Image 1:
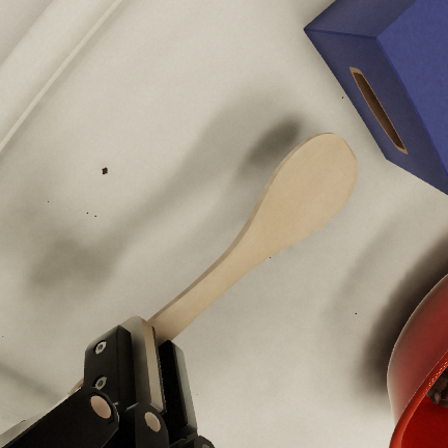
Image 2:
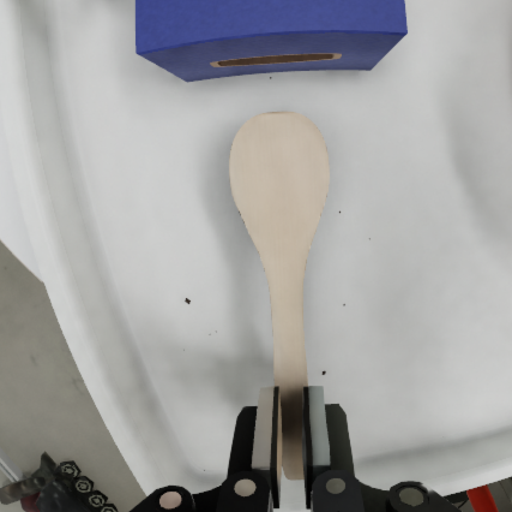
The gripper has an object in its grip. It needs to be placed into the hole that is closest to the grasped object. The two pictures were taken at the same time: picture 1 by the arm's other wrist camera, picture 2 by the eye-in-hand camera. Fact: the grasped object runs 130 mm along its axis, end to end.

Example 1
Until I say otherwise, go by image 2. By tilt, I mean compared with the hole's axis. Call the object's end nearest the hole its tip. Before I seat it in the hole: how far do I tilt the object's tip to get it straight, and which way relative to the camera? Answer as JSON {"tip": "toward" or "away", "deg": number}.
{"tip": "toward", "deg": 7}
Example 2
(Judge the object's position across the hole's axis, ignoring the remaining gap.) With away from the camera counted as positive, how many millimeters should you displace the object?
4.6 mm
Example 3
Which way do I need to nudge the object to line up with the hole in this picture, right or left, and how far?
Right, 0.7 mm
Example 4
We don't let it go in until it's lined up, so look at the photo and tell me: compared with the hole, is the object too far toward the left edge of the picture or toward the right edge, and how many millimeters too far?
Toward the left edge, 0.7 mm
